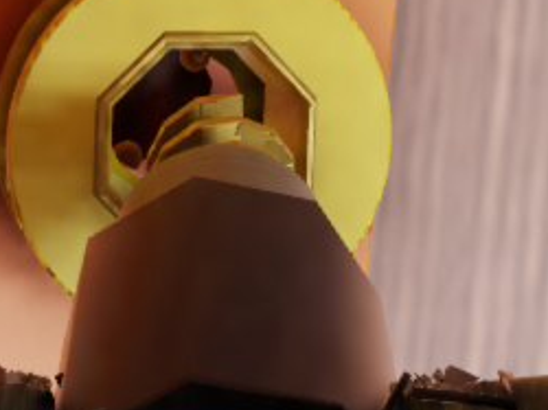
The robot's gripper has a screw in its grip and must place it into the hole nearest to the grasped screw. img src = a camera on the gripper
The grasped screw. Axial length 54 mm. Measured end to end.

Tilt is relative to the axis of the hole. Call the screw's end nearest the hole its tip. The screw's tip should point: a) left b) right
a
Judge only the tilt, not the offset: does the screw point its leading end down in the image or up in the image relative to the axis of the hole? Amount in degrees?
12° up
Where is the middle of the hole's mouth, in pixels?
x=206, y=145
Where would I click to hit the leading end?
x=220, y=156
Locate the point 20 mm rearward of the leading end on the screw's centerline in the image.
x=221, y=269
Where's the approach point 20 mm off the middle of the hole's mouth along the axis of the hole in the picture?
x=270, y=197
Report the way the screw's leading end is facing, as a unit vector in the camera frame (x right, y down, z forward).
[-0.03, -0.23, 0.97]
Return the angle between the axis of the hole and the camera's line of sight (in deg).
18
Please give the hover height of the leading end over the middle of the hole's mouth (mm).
4
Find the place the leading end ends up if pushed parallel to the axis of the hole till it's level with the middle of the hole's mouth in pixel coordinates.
x=208, y=147
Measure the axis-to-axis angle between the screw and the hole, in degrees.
18
